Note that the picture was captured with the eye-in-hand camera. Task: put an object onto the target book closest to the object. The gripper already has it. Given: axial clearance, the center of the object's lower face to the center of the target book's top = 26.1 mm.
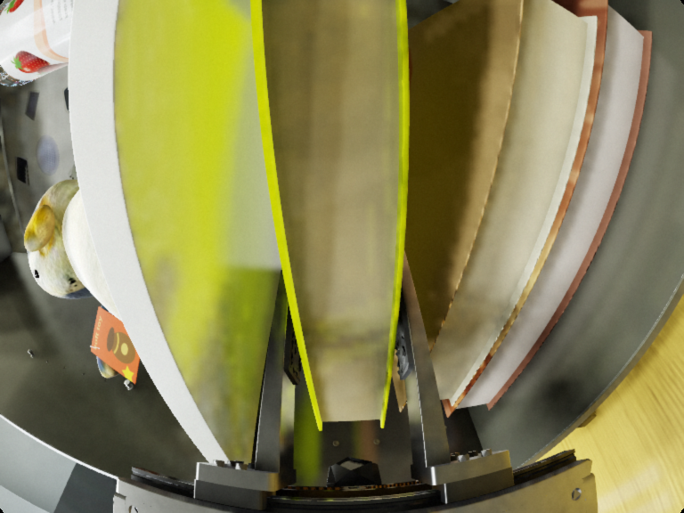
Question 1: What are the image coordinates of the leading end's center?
(374, 189)
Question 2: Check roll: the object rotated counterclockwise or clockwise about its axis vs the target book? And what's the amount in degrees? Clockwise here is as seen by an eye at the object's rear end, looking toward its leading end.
Counterclockwise, 1°
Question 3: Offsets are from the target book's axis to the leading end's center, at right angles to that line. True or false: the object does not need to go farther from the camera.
False
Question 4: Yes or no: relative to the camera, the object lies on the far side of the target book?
No
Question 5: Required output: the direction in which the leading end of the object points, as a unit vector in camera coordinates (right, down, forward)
[1.00, -0.05, -0.01]
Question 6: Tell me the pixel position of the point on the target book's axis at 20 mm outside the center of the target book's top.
(380, 191)
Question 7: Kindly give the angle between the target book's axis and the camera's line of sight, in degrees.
72°
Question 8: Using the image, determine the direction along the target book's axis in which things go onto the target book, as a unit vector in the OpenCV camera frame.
[0.99, 0.05, 0.10]
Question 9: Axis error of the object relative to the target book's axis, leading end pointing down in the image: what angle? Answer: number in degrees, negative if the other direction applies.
-7
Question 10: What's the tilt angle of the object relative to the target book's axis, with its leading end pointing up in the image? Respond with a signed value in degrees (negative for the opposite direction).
+7
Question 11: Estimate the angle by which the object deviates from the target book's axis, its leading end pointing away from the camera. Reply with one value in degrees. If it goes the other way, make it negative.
-5
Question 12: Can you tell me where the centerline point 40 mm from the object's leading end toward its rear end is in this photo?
(307, 192)
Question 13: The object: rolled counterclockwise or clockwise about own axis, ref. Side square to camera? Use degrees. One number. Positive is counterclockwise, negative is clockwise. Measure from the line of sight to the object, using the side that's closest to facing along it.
-18
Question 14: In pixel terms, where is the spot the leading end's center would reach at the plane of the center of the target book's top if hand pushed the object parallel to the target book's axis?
(416, 193)
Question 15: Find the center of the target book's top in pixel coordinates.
(409, 193)
